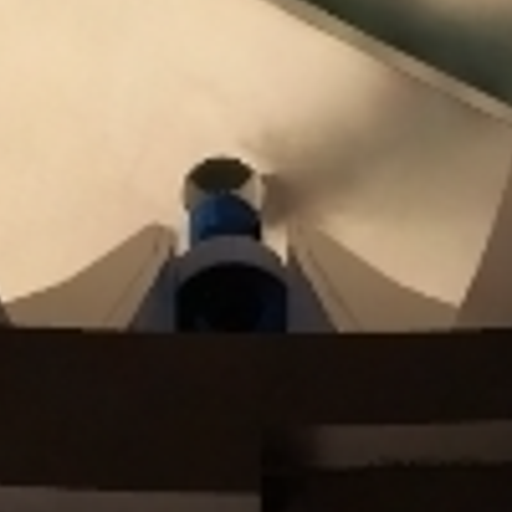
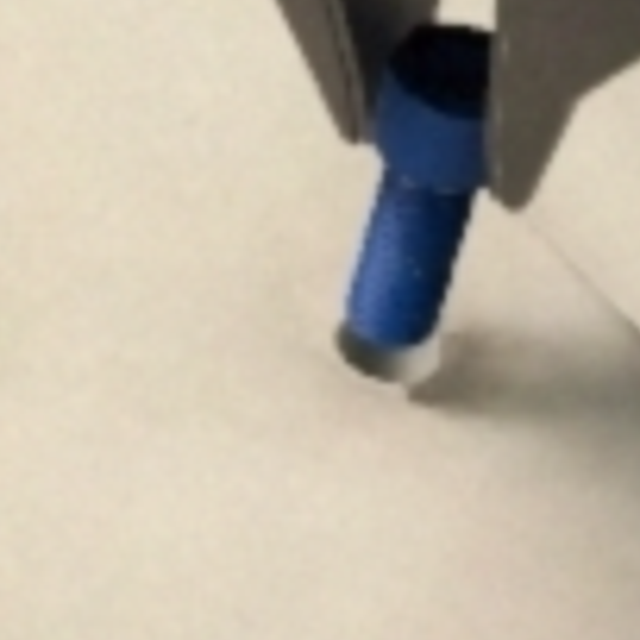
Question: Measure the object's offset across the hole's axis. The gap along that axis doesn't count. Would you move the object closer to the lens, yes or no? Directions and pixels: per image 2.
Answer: No

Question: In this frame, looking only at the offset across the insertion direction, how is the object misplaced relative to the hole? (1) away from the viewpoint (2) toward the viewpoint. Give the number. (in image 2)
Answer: 2
